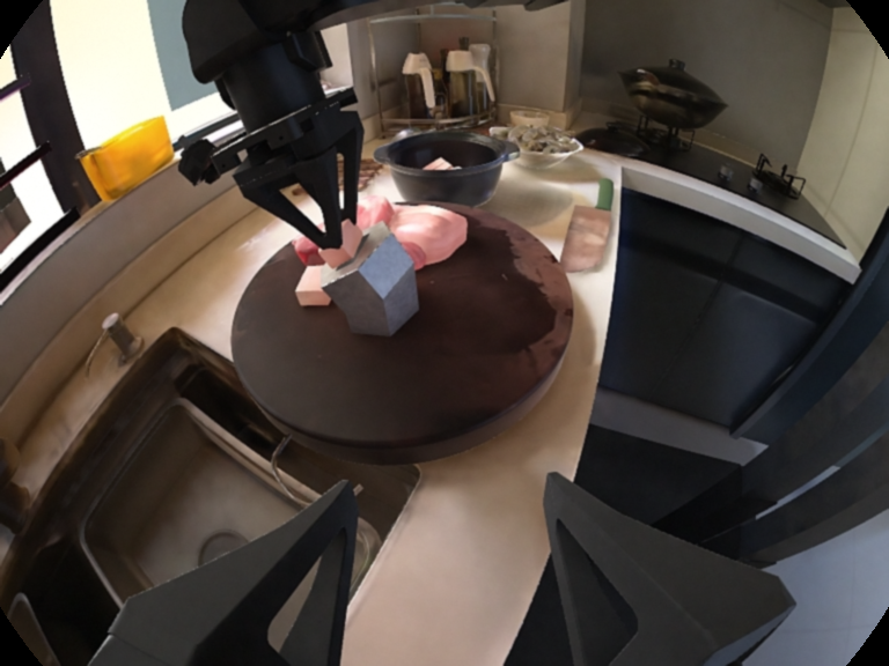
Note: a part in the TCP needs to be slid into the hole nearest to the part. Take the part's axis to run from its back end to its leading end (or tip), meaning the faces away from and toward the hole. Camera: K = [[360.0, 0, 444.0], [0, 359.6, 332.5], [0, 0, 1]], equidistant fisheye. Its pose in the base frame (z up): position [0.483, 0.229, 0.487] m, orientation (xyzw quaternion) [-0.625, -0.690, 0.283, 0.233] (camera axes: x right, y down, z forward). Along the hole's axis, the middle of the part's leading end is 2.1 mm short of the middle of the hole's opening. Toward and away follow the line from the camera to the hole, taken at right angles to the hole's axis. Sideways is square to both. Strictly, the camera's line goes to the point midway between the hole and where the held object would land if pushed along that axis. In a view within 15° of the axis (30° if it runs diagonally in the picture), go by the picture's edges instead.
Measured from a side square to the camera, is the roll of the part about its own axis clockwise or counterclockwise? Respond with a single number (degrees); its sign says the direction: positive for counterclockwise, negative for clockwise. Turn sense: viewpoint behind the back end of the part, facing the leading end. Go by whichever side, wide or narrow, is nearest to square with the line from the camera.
-30
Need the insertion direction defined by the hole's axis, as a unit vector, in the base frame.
[0.00, 0.47, -0.88]
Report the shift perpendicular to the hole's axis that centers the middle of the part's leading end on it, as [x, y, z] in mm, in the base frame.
[-1.5, 1.8, 1.0]
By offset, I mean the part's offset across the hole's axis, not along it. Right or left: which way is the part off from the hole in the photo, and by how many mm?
Left, 3 mm
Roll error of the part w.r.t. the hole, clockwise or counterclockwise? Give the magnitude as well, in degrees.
9° counterclockwise
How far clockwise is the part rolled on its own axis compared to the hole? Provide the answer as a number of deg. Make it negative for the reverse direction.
-9
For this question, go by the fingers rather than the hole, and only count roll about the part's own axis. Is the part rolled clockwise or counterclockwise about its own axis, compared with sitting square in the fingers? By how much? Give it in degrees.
7° counterclockwise
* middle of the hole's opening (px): (352,251)
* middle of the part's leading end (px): (348,251)
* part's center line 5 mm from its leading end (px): (344,246)
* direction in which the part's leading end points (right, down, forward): [0.49, 0.64, 0.59]
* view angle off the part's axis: 73°
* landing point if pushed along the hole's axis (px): (350,253)
